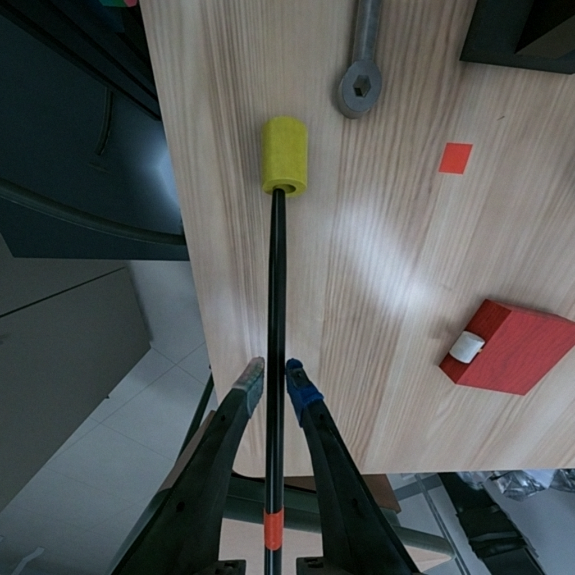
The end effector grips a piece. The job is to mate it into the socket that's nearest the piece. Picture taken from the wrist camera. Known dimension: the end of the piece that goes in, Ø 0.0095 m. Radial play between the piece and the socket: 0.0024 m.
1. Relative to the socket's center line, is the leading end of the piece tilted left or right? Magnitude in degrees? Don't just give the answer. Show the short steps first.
Leading end at (278, 189)
50 mm back along its center line: (277, 272)
If it were straight, that would be at (278, 272)
The difference has a component of 1.1 px left
At about 1.63 px/mm, that's 1.1 / 1.63 = 0.7 mm
Its tail end leans asin(0.7 / 50) = 1° that way, so its leading end points right
Answer: Right, 1°
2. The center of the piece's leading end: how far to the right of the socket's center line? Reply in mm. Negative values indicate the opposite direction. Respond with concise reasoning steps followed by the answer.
Leading end at (278, 189), socket at (284, 189)
Gap along the axis ≈ 0.3 mm
Pushed straight in, it lands at (278, 188)
Its miss has a component of 5.4 px left
Scale that way ≈ 1.66 px/mm
Offset = 5.4 / 1.66 = 3.3 mm
Answer: -3.3
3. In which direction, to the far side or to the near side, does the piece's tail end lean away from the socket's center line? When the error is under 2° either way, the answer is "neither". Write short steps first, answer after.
If it were straight, the piece would be seen about 68° from end-on
It's seen about 65° from end-on
Its tail end leans 68 - 65 = 3° to the near side, so its leading end points to the far side
Answer: Near side
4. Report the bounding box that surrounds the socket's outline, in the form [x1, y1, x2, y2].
[272, 183, 296, 193]
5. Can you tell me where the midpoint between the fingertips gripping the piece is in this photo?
(276, 350)
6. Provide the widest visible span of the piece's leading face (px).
13 px
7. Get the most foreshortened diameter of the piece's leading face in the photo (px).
6 px
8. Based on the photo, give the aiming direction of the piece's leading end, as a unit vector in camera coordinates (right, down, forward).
[0.02, -1.00, -0.03]
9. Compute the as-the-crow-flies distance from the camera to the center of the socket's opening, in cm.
13.2 cm
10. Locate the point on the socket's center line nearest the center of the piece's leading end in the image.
(284, 189)
